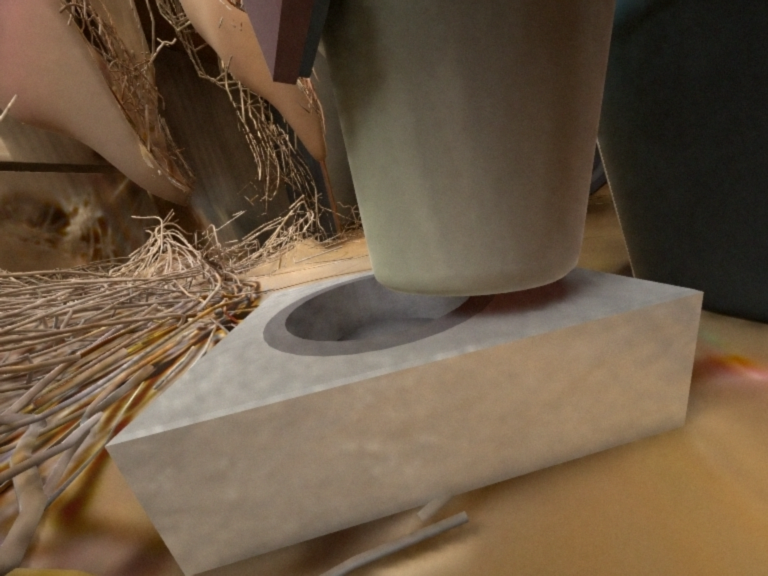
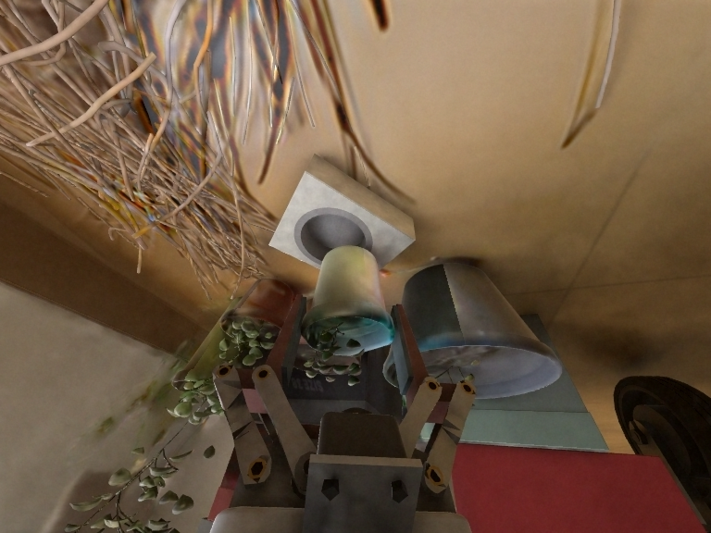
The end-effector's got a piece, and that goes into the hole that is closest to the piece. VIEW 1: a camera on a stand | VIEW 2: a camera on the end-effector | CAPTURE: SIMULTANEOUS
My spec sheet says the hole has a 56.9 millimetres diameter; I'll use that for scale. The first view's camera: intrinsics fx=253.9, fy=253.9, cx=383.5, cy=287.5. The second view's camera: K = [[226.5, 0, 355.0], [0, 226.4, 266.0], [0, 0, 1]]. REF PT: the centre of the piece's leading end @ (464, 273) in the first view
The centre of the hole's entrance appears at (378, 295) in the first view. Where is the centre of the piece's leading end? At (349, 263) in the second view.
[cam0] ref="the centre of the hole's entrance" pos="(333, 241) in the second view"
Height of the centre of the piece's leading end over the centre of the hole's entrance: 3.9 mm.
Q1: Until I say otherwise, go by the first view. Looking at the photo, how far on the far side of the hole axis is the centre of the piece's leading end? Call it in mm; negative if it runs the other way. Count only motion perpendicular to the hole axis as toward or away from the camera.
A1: -5
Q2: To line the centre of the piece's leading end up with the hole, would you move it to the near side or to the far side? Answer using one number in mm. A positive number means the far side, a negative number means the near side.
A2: 5
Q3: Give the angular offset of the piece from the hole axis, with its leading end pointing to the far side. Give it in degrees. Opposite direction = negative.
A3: -3.2
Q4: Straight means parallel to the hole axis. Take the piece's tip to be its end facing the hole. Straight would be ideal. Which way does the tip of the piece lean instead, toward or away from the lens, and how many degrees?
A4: Toward the lens, 3.2°
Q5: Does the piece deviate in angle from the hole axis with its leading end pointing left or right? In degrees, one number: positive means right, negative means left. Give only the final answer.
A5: -3.8
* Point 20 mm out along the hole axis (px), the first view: (364, 232)
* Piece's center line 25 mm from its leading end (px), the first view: (459, 177)
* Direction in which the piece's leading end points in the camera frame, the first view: [0.13, 0.97, 0.22]
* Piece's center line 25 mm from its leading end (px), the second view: (349, 285)
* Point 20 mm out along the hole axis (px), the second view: (329, 258)
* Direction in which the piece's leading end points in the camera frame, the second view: [0.00, -0.74, 0.67]
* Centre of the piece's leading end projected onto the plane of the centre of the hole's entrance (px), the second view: (350, 260)
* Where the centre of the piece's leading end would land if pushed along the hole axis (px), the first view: (466, 286)
